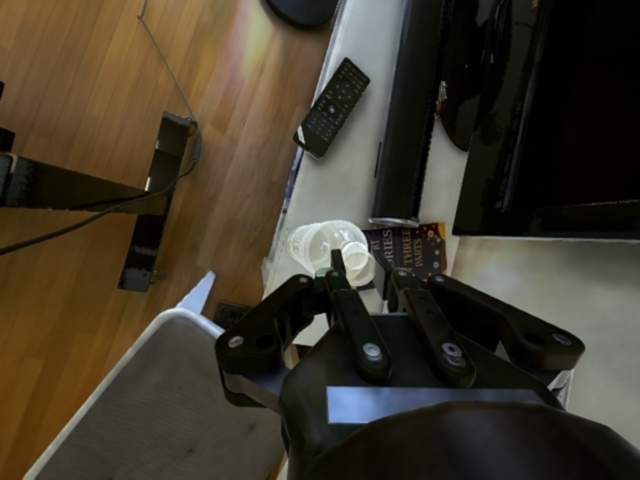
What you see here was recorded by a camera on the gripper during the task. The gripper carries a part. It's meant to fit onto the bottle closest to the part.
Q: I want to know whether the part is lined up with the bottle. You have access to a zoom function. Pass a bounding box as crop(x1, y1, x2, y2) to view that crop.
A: crop(290, 230, 390, 330)
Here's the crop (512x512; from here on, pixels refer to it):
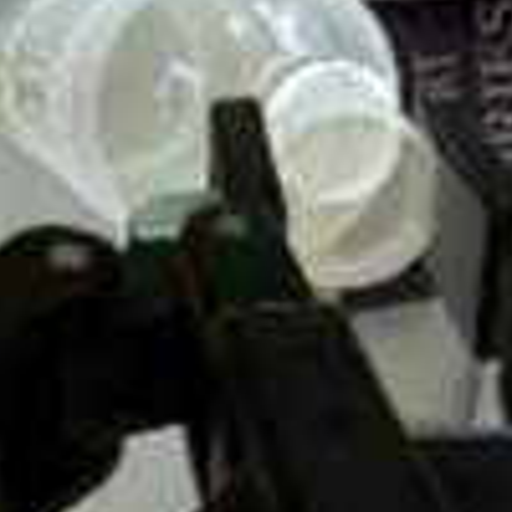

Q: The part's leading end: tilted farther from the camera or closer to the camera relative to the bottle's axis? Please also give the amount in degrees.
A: farther, 12.4°

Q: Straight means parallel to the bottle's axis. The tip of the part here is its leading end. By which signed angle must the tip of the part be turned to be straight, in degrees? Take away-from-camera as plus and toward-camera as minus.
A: -12.4°

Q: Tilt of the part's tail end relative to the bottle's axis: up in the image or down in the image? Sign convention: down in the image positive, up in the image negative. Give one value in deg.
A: 12.2

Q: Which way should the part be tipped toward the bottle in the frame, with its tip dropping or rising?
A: dropping

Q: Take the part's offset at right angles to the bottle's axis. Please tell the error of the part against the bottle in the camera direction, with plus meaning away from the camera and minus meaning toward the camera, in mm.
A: -3.3 mm

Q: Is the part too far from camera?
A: No

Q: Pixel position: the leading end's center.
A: (334, 177)

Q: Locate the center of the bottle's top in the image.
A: (342, 133)

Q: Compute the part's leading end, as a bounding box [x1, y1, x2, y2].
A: [243, 87, 425, 264]

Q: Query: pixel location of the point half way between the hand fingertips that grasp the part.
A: (330, 159)

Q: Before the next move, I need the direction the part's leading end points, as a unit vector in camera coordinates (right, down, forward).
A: [-0.02, -0.18, 0.98]

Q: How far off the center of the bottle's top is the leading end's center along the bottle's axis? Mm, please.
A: 7.9 mm

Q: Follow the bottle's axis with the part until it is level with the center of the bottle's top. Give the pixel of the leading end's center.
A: (312, 169)

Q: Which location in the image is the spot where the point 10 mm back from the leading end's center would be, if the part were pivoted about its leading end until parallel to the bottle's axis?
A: (365, 187)
